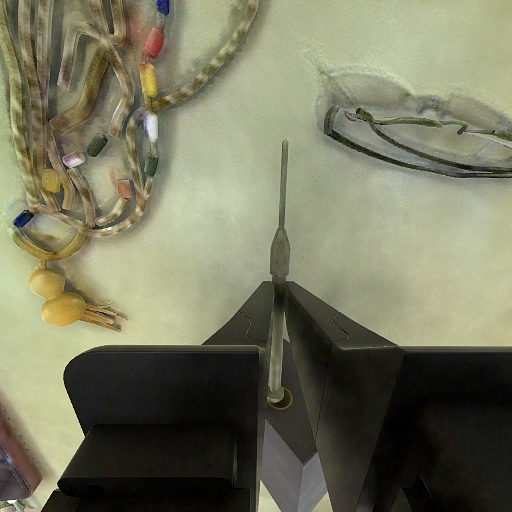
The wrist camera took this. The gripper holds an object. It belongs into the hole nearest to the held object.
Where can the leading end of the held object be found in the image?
(273, 395)
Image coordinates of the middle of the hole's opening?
(279, 397)
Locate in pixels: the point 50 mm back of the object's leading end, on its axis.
(277, 313)
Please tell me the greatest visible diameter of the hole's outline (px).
24 px
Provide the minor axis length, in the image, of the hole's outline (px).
20 px
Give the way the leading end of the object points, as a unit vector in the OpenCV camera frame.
[-0.01, 0.95, 0.32]
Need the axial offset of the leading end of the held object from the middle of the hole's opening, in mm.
2.1 mm
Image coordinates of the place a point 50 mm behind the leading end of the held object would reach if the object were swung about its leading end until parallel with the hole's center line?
(278, 313)
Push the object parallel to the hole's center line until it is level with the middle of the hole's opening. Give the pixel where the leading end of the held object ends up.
(273, 398)
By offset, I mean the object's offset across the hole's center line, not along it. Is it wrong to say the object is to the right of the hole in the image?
Yes
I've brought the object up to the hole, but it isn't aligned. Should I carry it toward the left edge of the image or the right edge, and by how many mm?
The right edge, 2.9 mm
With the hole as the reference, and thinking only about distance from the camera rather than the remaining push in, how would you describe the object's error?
Closer to the camera than the target
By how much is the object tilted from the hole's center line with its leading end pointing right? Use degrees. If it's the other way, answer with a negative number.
1
